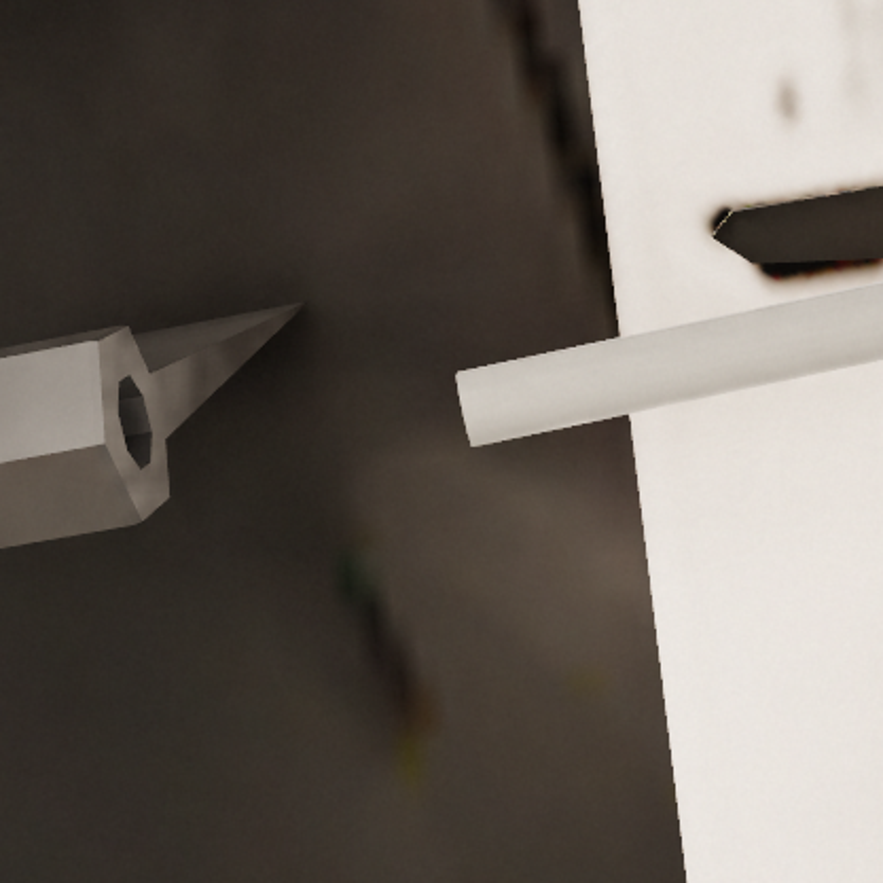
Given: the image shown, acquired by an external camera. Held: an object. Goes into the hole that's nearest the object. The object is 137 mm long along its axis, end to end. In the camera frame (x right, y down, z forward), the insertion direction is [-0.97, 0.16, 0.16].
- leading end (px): (464, 409)
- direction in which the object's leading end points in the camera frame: [-0.98, 0.20, 0.07]
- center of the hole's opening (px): (135, 422)
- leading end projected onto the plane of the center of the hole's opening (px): (97, 475)
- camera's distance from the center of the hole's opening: 13.0 cm
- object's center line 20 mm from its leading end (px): (800, 338)
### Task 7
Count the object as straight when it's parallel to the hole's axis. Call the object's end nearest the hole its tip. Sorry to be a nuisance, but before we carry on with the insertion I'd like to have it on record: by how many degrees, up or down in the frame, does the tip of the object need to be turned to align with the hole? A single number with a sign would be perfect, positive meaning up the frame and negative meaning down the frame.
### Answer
+2°
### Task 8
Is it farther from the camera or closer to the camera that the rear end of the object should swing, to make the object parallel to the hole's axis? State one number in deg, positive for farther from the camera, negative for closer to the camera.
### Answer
-5
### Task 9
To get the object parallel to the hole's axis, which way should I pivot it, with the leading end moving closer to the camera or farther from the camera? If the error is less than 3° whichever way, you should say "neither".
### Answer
farther
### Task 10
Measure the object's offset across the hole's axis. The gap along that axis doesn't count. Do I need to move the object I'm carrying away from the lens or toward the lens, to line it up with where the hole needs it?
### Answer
I need to move it away from the lens.
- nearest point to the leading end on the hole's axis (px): (476, 359)
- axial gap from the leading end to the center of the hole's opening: 22.8 mm
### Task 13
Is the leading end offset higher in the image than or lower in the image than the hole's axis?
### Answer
lower
